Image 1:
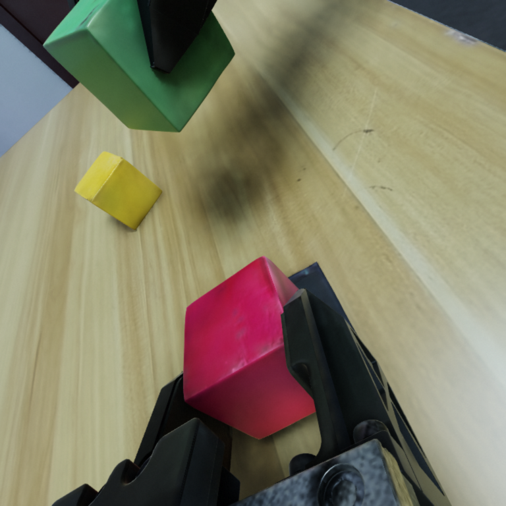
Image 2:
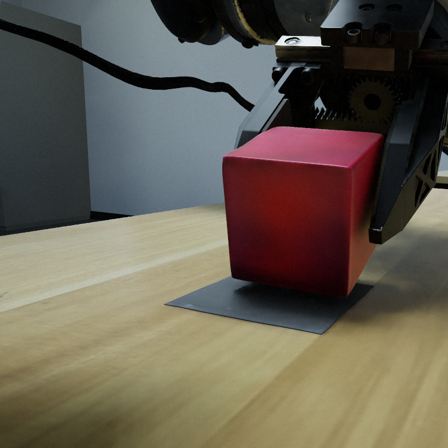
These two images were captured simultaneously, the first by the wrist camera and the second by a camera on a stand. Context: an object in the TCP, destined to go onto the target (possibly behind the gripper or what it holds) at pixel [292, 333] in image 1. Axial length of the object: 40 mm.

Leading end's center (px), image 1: [291, 369]
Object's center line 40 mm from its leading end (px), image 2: [306, 143]
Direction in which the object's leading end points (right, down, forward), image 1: [0.58, 0.60, 0.54]
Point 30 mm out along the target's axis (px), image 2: [282, 199]

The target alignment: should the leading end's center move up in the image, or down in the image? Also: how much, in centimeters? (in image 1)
Up, 1.3 cm

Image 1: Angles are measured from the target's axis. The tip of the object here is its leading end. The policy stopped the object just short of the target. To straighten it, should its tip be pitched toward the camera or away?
Its tip should be pitched away from the camera.

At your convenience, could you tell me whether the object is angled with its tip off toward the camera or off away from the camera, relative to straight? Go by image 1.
Toward
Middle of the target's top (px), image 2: [278, 294]
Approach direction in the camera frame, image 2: [-0.05, 0.97, 0.25]
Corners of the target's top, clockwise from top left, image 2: [159, 305], [248, 267], [375, 285], [324, 334]
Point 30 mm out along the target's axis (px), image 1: [260, 312]
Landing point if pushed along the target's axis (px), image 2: [307, 284]
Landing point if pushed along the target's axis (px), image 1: [300, 372]

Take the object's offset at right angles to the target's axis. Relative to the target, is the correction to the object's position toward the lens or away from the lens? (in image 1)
Away from the lens
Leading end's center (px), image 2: [308, 261]

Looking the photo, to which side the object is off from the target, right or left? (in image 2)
Right

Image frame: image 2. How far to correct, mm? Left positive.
9 mm
